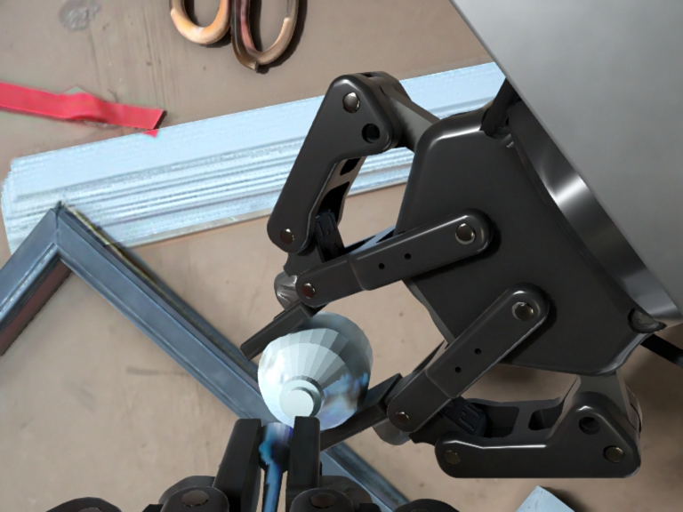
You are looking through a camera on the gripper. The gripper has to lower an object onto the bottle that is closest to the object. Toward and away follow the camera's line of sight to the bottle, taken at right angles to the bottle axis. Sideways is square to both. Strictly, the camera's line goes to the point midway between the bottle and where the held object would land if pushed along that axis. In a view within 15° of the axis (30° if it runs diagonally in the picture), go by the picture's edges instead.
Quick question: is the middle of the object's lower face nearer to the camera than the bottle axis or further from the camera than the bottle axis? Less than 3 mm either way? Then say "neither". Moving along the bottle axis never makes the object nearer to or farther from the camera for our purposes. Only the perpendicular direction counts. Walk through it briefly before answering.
Leading end at (277, 441), bottle at (298, 404)
Gap along the axis ≈ 15.0 mm
Pushed straight on, it lands at (285, 423)
Its miss has a component of 22.3 px further from the camera
Scale that way ≈ 3.33 px/mm
Offset = 22.3 / 3.33 = 6.7 mm
Answer: further
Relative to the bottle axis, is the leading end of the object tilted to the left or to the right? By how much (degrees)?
13° left
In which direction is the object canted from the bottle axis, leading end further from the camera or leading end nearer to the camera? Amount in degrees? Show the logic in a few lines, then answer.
Leading end at (277, 441)
20 mm back along its center line: (269, 501)
If it were straight, that would be at (263, 470)
The difference has a component of 28.9 px further from the camera
At about 4.1 px/mm, that's 28.9 / 4.1 = 7.0 mm
Its rear end leans asin(7.0 / 20) = 20° that way, so its leading end points nearer to the camera
Answer: 20° nearer
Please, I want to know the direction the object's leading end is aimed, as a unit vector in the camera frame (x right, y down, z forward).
[0.00, -0.44, 0.90]
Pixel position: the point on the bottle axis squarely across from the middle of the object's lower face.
(290, 420)
